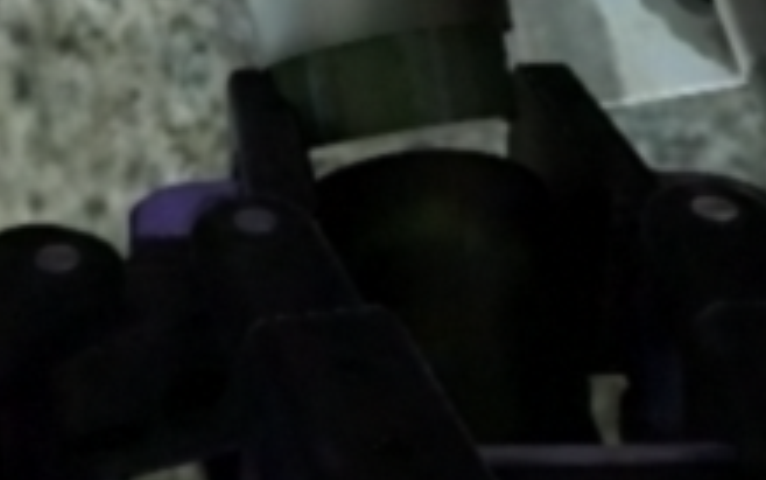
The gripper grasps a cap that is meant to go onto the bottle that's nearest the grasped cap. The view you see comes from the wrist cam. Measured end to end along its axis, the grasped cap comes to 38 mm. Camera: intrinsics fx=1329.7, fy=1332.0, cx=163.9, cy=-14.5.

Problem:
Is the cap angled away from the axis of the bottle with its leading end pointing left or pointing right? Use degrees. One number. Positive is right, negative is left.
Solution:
+2
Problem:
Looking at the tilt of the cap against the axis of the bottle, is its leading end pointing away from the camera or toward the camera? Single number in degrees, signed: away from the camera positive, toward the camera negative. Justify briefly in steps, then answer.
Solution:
If it were straight, the cap would be seen about 90° from end-on
It's seen about 63° from end-on
Its tail end leans 90 - 63 = 27° toward the camera, so its leading end points away from the camera
Final answer: +27
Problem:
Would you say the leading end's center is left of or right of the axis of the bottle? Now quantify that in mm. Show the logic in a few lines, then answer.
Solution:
Leading end at [416, 215], bottle at [402, 138]
Gap along the axis ≈ 9.1 mm
Pushed straight on, it lands at [401, 138]
Its miss has a component of 1.6 px left
Scale that way ≈ 8.58 px/mm
Offset = 1.6 / 8.58 = 0.2 mm
Final answer: left, 0.2 mm
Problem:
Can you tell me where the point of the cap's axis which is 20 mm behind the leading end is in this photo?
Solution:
[440, 383]
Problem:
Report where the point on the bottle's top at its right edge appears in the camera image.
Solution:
[520, 118]
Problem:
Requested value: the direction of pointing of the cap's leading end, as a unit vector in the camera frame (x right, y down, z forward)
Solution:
[-0.02, -0.79, 0.61]
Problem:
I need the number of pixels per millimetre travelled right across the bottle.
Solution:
8.6
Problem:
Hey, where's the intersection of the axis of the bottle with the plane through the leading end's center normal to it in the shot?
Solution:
[417, 215]
